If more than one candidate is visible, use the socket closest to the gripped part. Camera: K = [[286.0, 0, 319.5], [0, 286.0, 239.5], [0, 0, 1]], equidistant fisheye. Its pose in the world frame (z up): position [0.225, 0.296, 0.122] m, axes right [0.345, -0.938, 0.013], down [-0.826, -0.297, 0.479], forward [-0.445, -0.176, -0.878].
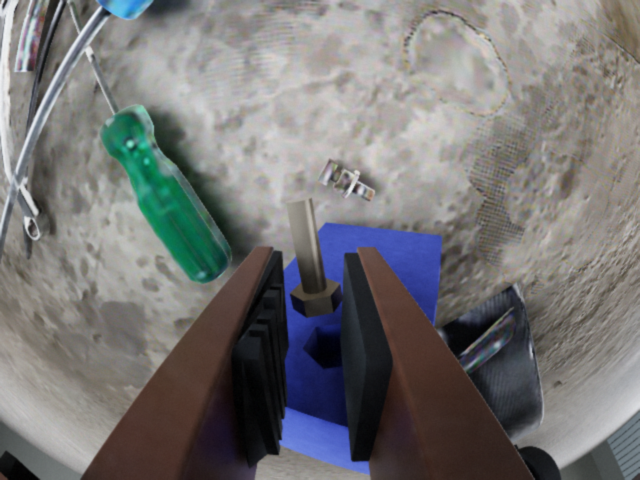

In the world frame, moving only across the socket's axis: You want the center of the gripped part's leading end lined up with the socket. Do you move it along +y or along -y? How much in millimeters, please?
3.3 mm -y
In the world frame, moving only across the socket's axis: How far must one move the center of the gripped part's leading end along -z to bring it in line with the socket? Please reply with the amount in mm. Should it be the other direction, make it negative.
0.1
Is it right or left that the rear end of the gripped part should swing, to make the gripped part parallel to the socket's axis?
right
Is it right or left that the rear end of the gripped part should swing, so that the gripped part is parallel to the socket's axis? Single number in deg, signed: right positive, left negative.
4
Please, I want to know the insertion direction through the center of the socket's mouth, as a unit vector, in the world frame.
[-0.91, -0.42, 0.00]
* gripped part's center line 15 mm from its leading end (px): [307, 247]
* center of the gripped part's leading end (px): [318, 304]
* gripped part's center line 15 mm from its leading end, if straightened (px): [312, 252]
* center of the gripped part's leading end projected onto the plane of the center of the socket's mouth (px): [322, 345]
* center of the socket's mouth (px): [335, 344]
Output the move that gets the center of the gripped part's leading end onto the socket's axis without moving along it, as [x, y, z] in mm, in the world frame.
[1.5, -3.3, -0.1]
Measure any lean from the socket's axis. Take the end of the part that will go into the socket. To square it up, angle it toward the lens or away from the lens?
Away from the lens
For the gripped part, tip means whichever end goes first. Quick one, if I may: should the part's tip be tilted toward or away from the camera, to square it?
Away
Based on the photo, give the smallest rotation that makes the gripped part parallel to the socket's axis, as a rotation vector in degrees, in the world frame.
[5, -11, -5]
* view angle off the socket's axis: 40°
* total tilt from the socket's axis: 13°
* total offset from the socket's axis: 3.7 mm
